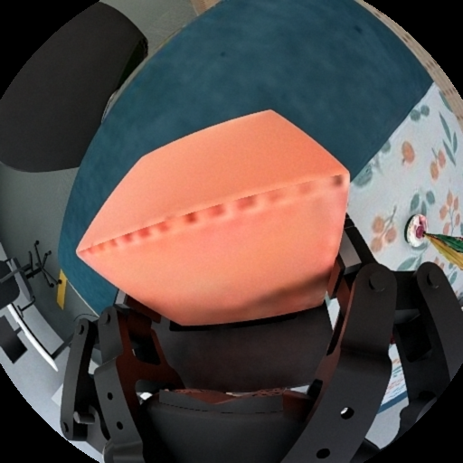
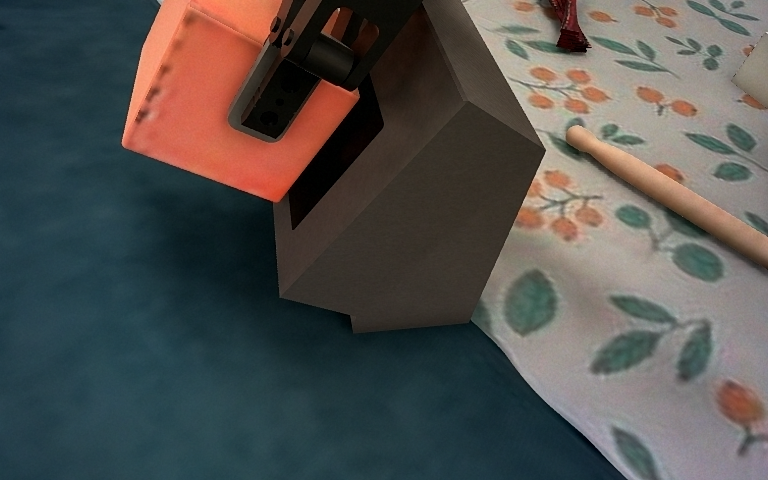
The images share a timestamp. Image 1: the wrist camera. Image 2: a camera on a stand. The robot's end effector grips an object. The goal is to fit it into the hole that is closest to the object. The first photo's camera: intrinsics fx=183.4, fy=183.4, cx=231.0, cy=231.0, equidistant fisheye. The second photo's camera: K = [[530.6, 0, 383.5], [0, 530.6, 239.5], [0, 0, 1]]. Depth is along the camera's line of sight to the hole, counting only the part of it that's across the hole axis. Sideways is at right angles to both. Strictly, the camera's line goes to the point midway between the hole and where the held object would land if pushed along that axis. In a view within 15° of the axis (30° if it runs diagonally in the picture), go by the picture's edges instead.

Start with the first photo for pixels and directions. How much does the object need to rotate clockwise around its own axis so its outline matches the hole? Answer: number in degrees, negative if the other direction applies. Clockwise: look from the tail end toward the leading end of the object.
0

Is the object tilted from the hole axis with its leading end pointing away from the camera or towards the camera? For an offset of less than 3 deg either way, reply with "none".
none
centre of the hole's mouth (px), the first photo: (225, 274)
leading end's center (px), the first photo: (243, 264)
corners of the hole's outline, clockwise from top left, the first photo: (181, 245), (275, 221), (298, 317), (169, 331)
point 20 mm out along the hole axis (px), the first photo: (212, 257)
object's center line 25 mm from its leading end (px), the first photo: (229, 237)
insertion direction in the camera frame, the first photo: [0.32, 0.64, 0.70]
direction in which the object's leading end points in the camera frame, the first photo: [0.31, 0.66, 0.69]
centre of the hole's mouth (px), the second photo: (324, 126)
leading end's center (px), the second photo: (309, 104)
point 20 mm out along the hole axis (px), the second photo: (286, 108)
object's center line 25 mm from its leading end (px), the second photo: (260, 80)
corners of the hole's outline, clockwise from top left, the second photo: (355, 26), (384, 126), (292, 231), (281, 127)
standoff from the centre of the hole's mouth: 6 mm
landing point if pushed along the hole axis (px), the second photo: (320, 110)
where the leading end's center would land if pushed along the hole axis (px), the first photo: (246, 270)

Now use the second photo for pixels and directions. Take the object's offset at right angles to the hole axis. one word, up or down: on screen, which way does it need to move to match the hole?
down

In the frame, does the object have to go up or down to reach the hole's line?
It has to go down in the frame.
